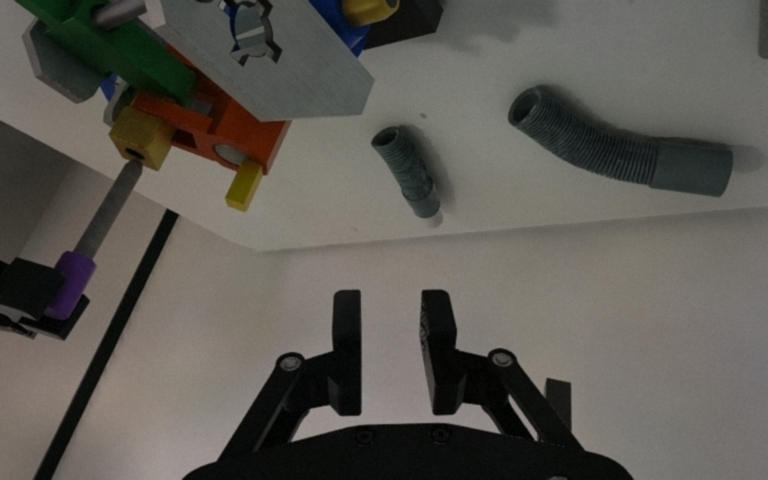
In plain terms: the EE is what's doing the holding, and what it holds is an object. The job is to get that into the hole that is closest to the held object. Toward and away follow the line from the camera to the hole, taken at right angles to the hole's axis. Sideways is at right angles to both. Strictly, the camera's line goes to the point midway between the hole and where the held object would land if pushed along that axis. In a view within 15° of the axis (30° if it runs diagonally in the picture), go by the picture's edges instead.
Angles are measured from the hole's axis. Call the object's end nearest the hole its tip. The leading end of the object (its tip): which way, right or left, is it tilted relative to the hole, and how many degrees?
Right, 2°
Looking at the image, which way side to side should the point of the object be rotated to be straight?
Left
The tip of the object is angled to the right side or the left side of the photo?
It is angled to the right side.
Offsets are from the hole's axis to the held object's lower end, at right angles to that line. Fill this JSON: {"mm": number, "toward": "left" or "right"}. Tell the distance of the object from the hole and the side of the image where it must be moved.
{"mm": 2.8, "toward": "left"}
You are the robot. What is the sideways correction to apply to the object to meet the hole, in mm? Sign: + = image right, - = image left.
-2.8 mm
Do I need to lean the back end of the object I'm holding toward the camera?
No.
